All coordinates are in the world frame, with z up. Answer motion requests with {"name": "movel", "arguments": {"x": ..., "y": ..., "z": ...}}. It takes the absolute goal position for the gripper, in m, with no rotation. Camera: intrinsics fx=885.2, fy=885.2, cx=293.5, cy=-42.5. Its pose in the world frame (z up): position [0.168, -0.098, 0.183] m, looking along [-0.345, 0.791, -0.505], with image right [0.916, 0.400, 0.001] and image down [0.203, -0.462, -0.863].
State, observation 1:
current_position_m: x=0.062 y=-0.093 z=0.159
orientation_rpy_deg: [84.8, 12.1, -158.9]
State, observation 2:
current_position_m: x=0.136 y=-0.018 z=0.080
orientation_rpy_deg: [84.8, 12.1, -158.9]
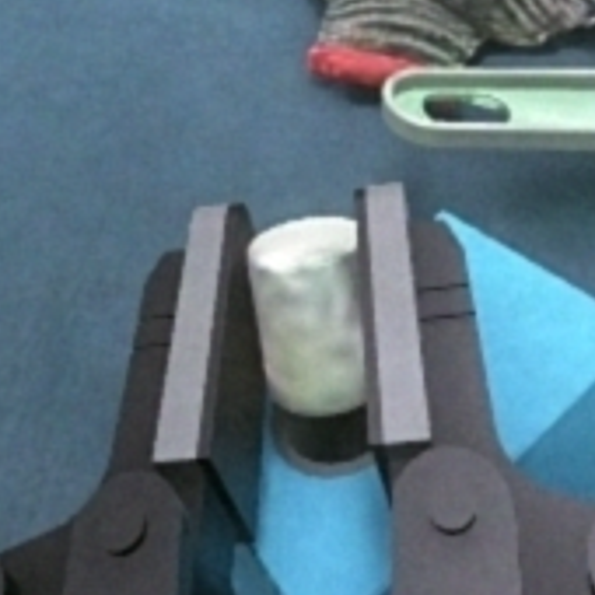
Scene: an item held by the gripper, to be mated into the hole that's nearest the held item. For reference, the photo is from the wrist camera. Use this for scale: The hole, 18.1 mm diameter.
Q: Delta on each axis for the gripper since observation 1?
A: x=0.074 y=0.075 z=-0.079
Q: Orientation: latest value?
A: [84.8, 12.1, -158.9]
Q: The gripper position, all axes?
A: x=0.136 y=-0.018 z=0.080
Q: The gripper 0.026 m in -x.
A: {"name": "movel", "arguments": {"x": 0.110, "y": -0.018, "z": 0.080}}
